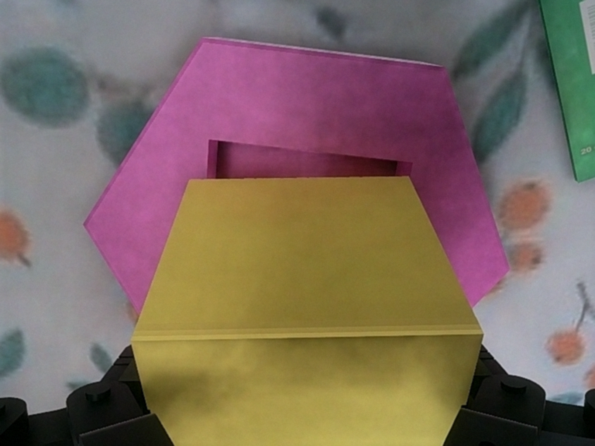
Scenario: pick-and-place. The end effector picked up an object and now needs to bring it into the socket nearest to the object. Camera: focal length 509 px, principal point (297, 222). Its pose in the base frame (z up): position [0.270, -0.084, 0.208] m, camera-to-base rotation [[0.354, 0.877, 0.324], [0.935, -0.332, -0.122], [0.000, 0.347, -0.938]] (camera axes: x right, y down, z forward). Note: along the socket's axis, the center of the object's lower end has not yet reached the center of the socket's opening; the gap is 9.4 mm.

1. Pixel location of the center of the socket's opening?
(300, 247)
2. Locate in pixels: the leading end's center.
(301, 268)
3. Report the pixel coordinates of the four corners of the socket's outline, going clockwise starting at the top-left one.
(208, 139), (414, 162), (379, 341), (198, 323)
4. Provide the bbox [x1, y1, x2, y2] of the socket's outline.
[198, 139, 414, 341]
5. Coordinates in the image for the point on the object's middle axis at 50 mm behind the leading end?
(304, 383)
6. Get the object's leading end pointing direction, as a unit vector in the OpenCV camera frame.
[-0.01, -0.53, 0.85]
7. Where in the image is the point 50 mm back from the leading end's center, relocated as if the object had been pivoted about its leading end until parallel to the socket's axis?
(302, 352)
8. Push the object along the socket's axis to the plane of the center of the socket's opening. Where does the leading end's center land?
(300, 257)
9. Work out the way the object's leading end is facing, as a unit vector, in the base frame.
[-0.20, 0.06, -0.98]
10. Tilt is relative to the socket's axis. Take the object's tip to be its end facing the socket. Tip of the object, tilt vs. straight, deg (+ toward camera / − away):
12°
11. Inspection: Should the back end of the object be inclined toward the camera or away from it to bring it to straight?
The back end should be inclined 12° toward the camera.
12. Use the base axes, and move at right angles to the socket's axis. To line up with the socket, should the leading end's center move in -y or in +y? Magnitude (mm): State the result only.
+y, 1.1 mm
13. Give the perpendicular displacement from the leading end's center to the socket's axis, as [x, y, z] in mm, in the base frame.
[-3.8, 1.1, 0.0]
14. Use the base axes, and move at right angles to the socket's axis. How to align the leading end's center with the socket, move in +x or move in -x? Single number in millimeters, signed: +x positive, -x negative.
-3.8
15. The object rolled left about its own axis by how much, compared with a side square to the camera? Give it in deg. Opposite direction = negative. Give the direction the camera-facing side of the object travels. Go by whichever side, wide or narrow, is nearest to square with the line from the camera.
-1
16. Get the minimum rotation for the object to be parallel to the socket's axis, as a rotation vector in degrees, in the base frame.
[-4, -11, 0]
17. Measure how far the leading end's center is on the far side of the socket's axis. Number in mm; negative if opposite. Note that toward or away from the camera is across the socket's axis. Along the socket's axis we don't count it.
3.9
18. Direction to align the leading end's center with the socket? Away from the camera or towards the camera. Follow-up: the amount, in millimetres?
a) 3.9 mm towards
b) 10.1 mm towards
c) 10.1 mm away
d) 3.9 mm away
a
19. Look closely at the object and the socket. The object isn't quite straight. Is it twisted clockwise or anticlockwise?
anticlockwise
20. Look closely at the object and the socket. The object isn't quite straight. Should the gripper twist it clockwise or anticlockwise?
clockwise
